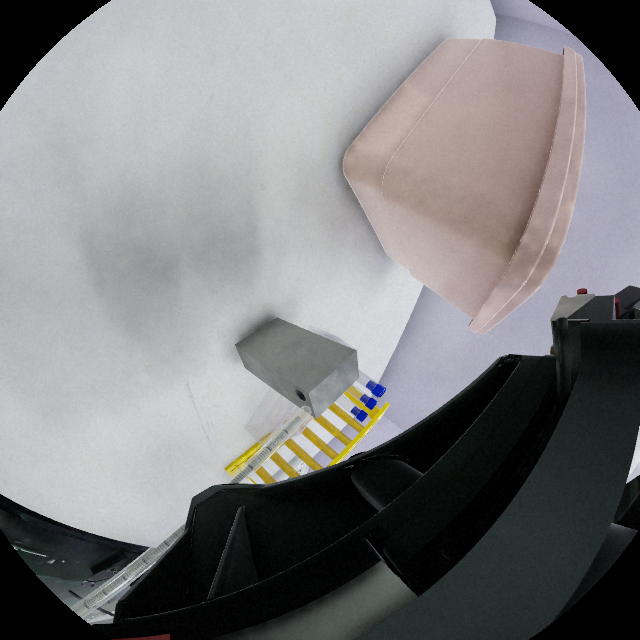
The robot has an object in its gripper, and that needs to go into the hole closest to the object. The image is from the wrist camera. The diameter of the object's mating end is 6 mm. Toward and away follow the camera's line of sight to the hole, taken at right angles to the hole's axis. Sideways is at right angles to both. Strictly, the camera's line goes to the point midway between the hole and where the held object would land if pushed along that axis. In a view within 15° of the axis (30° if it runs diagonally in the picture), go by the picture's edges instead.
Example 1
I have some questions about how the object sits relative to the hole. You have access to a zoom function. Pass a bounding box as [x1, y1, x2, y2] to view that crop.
[250, 360, 360, 470]
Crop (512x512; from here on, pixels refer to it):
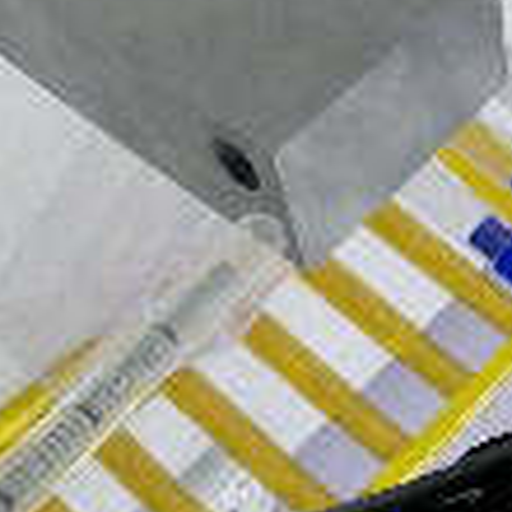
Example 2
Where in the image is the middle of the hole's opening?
[234, 163]
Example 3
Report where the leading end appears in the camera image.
[270, 226]
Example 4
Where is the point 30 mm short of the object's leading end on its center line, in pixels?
[100, 402]
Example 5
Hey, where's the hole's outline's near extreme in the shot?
[243, 155]
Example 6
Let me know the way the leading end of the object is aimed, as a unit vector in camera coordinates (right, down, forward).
[0.54, -0.39, 0.75]
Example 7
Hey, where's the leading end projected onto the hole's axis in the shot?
[207, 187]
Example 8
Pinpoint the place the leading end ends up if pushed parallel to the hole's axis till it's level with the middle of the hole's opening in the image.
[298, 201]
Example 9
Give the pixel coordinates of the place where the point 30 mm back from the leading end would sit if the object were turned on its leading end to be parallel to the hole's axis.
[71, 397]
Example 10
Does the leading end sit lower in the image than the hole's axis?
yes
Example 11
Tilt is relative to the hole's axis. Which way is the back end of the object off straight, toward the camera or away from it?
Toward the camera, by 14°.
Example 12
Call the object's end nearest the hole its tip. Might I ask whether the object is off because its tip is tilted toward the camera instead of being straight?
No
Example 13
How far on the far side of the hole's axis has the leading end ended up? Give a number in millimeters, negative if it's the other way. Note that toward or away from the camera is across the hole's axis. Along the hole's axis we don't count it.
-7
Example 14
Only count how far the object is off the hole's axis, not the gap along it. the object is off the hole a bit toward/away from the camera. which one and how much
toward, 7 mm
